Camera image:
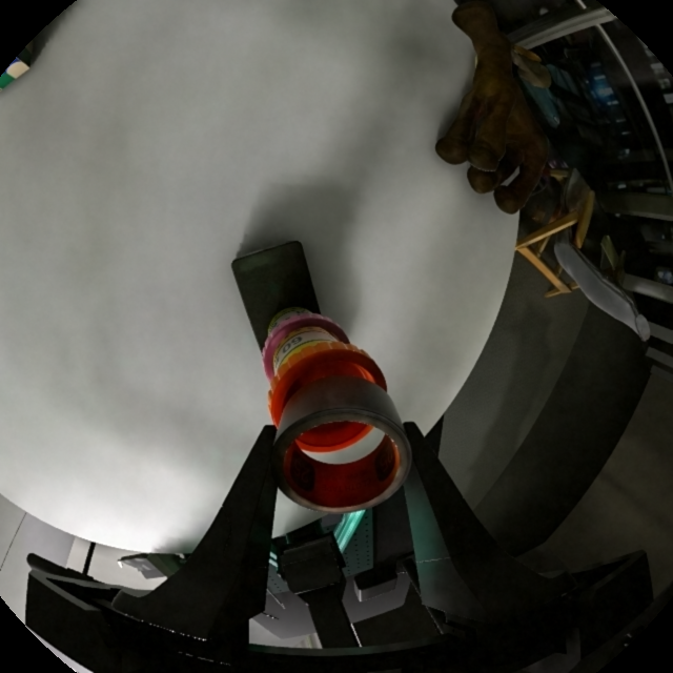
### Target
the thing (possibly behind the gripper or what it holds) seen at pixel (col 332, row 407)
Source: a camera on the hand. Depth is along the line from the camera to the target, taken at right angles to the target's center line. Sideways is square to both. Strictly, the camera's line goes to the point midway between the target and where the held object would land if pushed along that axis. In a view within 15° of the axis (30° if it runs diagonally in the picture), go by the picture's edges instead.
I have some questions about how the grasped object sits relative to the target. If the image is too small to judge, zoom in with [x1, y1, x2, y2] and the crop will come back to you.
[240, 290, 470, 520]
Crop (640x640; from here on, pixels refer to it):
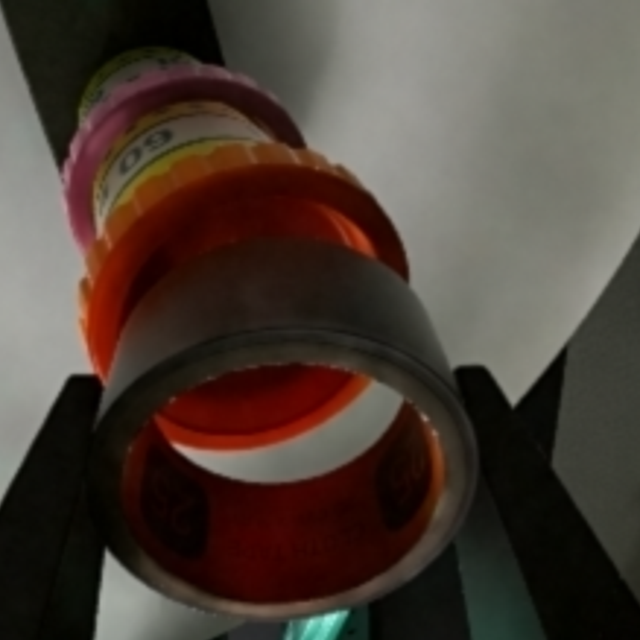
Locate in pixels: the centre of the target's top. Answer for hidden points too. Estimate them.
x=258, y=326
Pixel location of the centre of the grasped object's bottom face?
x=277, y=382
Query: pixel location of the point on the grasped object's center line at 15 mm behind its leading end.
x=282, y=445
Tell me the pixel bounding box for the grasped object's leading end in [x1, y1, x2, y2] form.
[114, 233, 437, 502]
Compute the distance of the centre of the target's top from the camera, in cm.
12.0 cm
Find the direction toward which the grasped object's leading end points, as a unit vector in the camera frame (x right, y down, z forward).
[-0.03, -0.26, 0.97]
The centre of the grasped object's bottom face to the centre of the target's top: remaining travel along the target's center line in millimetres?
7.3 mm
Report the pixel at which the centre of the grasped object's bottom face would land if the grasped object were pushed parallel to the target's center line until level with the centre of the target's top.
x=262, y=354
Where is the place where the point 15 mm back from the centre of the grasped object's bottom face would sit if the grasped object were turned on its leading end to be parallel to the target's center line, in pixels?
x=312, y=448
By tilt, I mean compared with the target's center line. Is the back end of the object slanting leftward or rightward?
It slants leftward.
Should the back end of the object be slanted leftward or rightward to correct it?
It should be slanted rightward.
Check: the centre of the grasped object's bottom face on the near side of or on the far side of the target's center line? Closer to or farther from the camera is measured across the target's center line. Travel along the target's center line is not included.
Far side
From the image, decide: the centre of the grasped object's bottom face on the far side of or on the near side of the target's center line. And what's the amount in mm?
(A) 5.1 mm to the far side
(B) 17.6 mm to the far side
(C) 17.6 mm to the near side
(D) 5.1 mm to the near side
A
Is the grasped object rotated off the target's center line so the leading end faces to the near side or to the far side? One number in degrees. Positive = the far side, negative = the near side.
10
